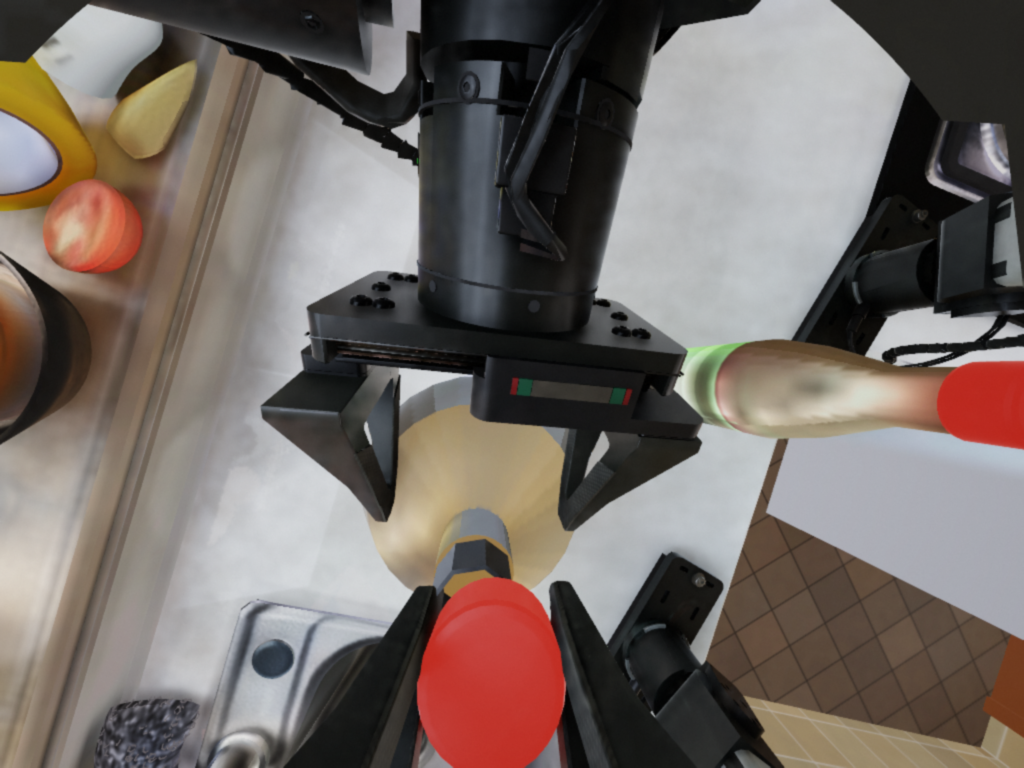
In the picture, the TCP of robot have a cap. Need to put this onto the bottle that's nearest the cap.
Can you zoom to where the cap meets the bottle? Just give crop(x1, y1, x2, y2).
crop(350, 448, 670, 768)
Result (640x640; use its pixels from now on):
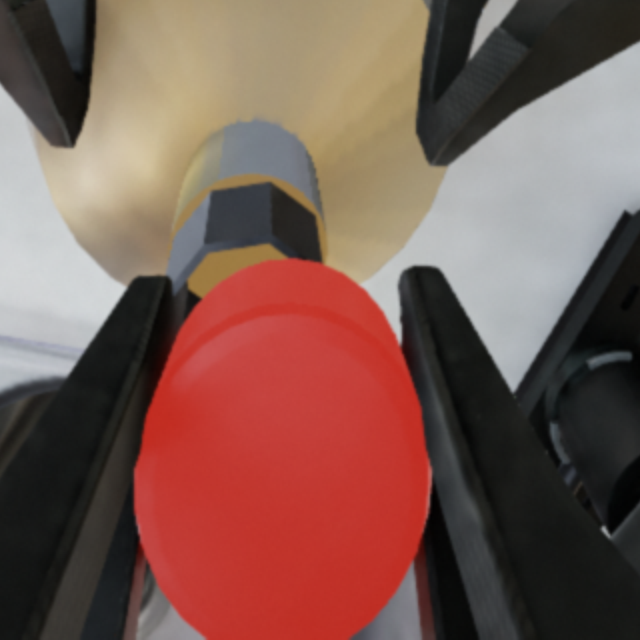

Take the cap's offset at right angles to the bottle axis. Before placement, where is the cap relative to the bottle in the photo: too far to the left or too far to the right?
It's too far to the right.

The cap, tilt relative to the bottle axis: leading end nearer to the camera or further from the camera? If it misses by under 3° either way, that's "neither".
Further

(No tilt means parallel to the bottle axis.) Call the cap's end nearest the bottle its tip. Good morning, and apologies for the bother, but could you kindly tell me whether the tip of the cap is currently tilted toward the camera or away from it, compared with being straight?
Away

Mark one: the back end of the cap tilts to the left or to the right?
left

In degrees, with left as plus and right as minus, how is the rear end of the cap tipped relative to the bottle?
+3°
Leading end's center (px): [285, 386]
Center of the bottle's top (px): [246, 318]
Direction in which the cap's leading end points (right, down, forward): [-0.04, 0.24, 0.97]
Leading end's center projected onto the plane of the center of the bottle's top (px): [282, 318]
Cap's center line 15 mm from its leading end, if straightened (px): [291, 494]
